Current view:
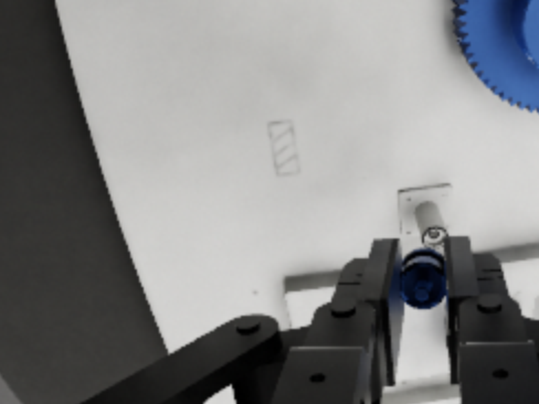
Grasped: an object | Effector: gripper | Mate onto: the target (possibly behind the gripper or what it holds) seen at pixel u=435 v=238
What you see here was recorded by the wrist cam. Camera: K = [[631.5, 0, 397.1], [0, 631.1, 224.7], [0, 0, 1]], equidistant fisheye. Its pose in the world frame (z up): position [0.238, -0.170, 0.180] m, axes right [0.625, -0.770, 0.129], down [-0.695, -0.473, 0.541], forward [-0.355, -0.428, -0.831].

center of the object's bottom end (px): (424, 271)
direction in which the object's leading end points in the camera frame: [0.07, -0.18, 0.98]
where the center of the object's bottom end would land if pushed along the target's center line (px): (412, 229)
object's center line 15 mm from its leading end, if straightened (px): (434, 306)
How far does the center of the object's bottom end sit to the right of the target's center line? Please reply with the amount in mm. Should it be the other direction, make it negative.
-6
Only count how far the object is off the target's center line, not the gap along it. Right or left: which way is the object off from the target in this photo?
It's off to the left.
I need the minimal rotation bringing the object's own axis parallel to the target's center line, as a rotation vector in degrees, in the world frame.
[23, -11, 0]
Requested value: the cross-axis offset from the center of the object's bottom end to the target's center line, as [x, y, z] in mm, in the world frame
[1.3, -7.9, 0.0]
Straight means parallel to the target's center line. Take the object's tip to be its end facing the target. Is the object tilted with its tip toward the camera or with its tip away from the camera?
It's tilted 25° with its tip away from the camera.
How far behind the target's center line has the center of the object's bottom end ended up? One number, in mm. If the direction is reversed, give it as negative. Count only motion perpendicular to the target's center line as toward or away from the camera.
-6
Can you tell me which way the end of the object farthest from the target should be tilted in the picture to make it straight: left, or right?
Right
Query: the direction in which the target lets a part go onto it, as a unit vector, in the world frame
[0.00, 0.00, -1.00]
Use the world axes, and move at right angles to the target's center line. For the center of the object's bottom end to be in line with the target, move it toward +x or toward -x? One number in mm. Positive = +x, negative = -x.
1
